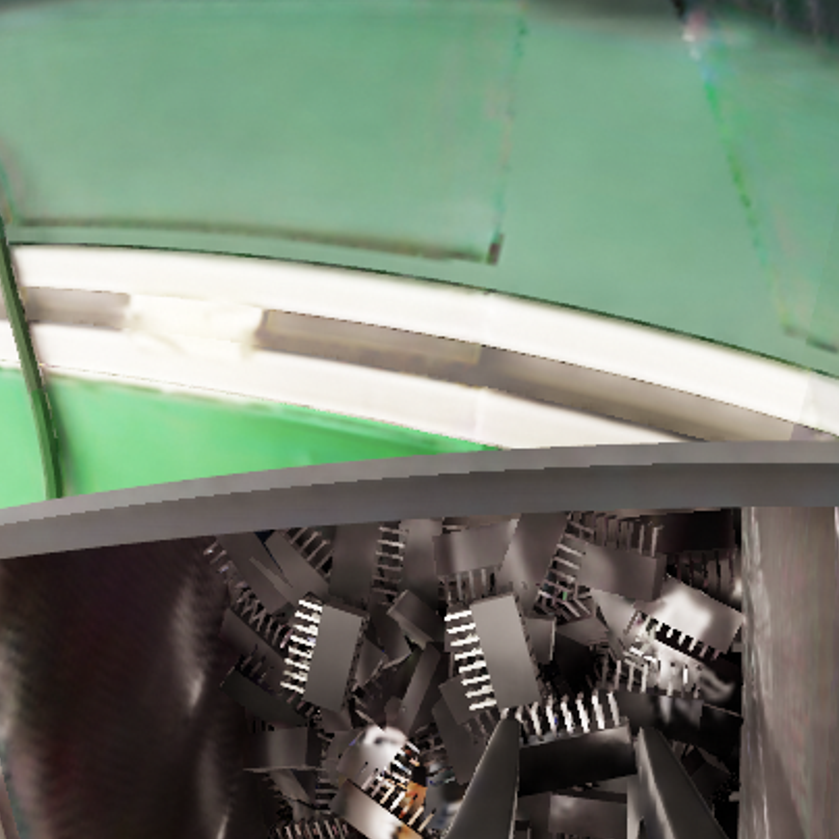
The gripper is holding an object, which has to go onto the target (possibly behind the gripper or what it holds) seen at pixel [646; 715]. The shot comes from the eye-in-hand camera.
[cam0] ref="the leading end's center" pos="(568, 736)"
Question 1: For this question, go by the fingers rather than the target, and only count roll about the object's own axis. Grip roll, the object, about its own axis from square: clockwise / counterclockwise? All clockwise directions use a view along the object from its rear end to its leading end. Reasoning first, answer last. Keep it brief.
Across its leading end, its midline runs from (509, 748) to (628, 723)
Square in the fingers, that would run from (507, 729) to (629, 743)
So it's rolled about 19° counterclockwise
Answer: Counterclockwise
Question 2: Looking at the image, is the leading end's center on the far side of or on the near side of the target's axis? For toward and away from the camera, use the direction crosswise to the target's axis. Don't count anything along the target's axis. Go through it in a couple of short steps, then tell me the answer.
Leading end at (568, 736), target at (646, 715)
Gap along the axis ≈ 19.3 mm
Pushed straight on, it lands at (577, 702)
Its miss has a component of 4.4 px to the near side
Scale that way ≈ 5.03 px/mm
Offset = 4.4 / 5.03 = 0.9 mm
Answer: Near side
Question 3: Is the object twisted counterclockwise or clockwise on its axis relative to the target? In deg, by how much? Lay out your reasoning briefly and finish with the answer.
Across its leading end, its midline runs from (509, 748) to (628, 723)
Matched to the target, that would run from (507, 728) to (629, 743)
So it's rolled about 20° counterclockwise
Answer: 20 degrees counterclockwise
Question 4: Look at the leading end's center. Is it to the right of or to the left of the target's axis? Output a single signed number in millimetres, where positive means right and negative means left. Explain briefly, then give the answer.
Leading end at (568, 736), target at (646, 715)
Gap along the axis ≈ 19.3 mm
Pushed straight on, it lands at (577, 702)
Its miss has a component of 70.0 px left
Scale that way ≈ 5.28 px/mm
Offset = 70.0 / 5.28 = 13.3 mm
Answer: -13.3
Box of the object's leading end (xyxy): [504, 687, 635, 785]
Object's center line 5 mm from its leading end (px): (565, 747)
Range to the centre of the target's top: 15.4 cm
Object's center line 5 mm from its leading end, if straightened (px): (565, 746)
